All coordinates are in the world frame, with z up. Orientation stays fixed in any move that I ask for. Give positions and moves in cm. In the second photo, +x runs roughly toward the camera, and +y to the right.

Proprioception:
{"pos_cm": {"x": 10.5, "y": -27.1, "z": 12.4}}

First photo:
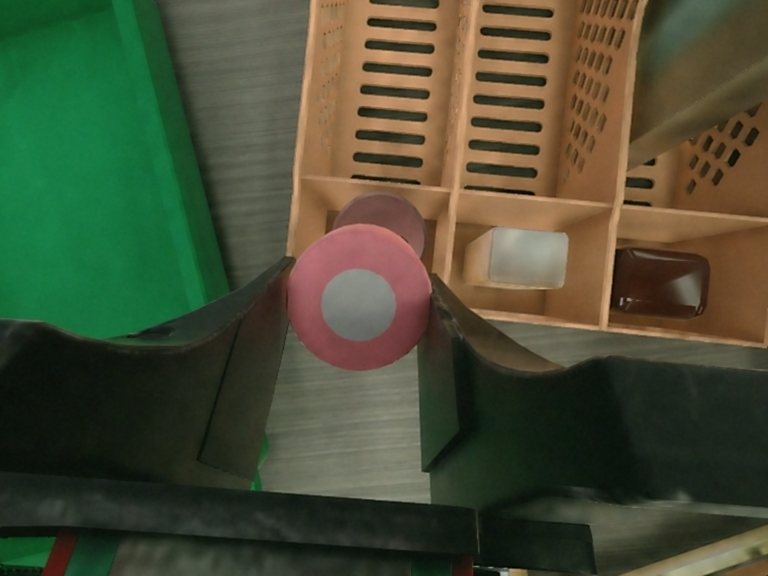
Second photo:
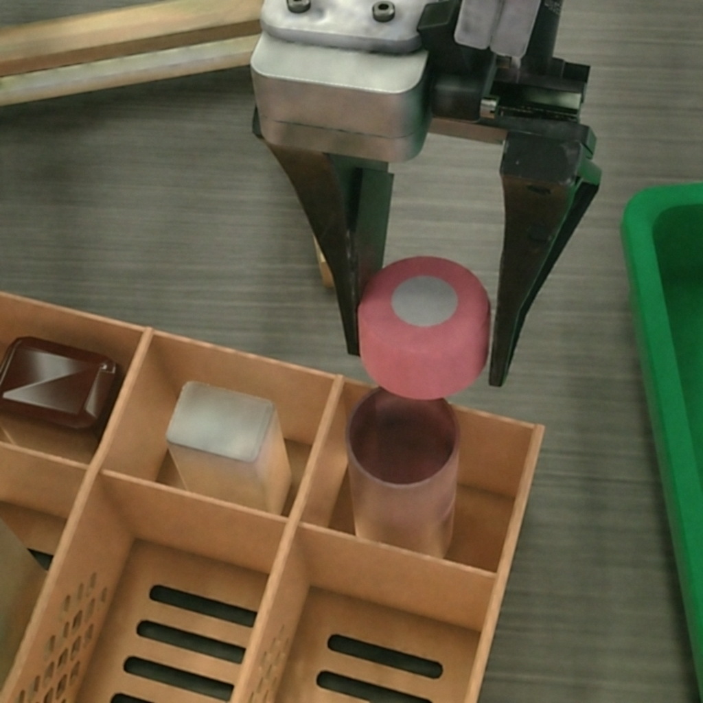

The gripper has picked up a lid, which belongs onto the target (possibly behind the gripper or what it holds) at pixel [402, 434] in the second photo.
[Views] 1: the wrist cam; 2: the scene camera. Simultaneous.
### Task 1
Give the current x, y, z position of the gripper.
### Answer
{"x": 10.5, "y": -27.1, "z": 12.4}
